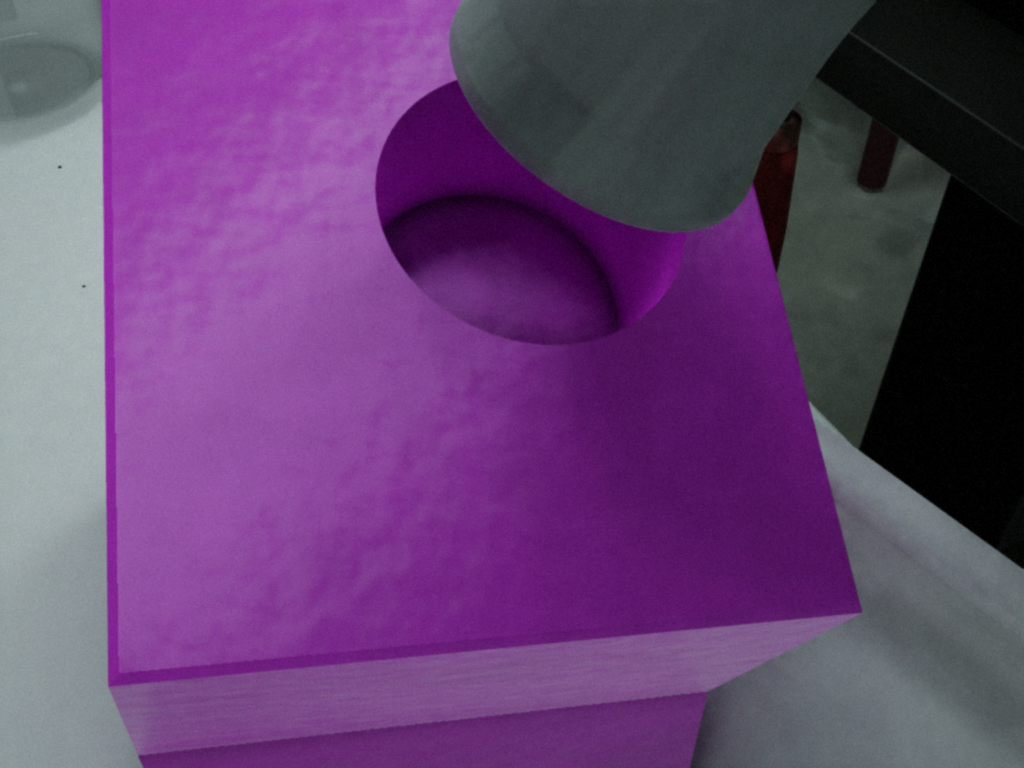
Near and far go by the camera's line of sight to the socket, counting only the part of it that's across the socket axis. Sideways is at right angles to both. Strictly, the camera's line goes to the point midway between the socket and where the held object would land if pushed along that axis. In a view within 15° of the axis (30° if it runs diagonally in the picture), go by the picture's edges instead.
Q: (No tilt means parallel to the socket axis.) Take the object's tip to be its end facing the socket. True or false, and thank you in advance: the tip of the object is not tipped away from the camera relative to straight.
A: True
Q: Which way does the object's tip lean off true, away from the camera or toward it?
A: Toward
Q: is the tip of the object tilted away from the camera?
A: no
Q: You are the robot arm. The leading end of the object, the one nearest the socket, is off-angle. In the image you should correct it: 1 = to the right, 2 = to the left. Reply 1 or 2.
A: 1
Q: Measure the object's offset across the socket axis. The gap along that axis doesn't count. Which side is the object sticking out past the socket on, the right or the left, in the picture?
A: right
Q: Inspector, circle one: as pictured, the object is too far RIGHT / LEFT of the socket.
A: Right
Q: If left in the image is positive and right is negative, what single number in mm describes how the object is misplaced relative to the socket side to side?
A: -3 mm
